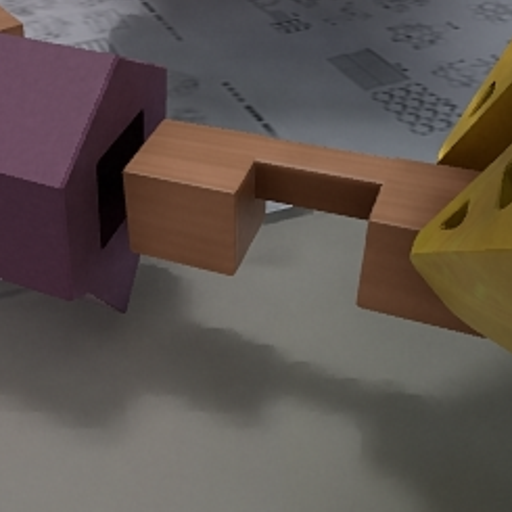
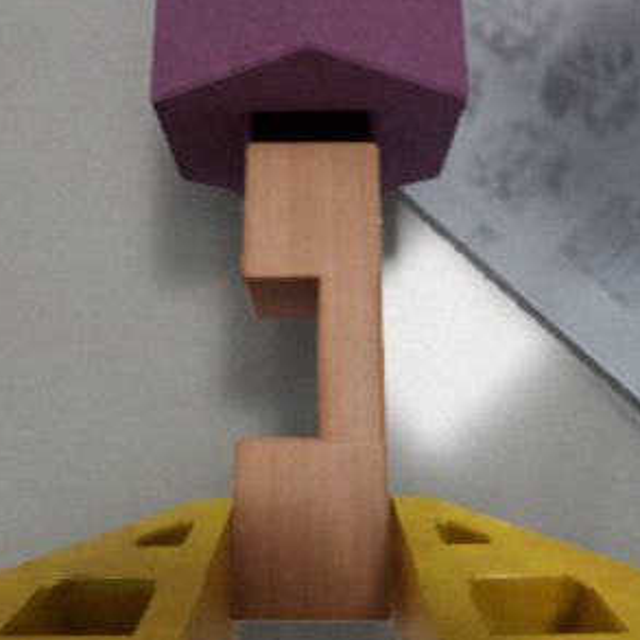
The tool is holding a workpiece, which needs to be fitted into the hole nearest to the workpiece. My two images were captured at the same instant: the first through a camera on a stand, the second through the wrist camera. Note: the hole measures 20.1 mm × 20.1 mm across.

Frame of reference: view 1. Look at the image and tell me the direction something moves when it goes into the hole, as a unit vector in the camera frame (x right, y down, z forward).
[-0.90, -0.26, 0.34]
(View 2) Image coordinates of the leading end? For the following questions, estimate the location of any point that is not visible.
[313, 172]
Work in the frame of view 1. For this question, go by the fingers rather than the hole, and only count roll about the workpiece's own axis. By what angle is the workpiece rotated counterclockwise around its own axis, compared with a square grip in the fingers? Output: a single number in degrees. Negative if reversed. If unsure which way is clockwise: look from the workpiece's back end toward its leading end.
-0.1
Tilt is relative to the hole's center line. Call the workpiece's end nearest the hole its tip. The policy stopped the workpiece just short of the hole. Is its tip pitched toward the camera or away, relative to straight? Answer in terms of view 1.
Its tip is pitched away from the camera.
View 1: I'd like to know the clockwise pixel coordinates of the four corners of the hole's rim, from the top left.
[143, 106], [144, 193], [101, 252], [96, 163]
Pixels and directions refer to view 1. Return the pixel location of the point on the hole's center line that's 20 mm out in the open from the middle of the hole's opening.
[223, 204]
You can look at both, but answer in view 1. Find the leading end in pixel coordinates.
[145, 184]
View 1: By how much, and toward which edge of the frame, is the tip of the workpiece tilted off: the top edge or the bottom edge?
2.3° toward the bottom edge
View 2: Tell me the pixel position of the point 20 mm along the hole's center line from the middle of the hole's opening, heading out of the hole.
[311, 268]
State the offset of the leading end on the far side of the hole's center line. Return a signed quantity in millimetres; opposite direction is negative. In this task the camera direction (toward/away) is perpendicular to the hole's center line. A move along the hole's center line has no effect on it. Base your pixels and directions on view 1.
+0.5
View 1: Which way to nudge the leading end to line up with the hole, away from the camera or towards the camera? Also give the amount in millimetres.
Towards, 0.5 mm
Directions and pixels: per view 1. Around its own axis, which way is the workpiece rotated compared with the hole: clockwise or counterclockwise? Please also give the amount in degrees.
Counterclockwise, 0.6°
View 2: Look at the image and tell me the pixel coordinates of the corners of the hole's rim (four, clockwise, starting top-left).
[238, 111], [381, 109], [371, 172], [250, 173]
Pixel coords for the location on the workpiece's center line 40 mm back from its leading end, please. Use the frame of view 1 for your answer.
[364, 229]
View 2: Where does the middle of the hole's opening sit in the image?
[310, 144]
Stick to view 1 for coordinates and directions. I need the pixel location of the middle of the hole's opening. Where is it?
[122, 179]
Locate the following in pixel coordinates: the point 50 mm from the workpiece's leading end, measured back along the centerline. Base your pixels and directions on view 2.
[311, 516]
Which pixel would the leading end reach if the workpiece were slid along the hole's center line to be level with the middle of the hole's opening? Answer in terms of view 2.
[313, 144]
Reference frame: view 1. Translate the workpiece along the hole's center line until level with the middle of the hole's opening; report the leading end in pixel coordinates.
[123, 179]
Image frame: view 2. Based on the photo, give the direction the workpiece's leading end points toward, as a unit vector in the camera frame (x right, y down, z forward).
[0.00, -0.94, 0.35]
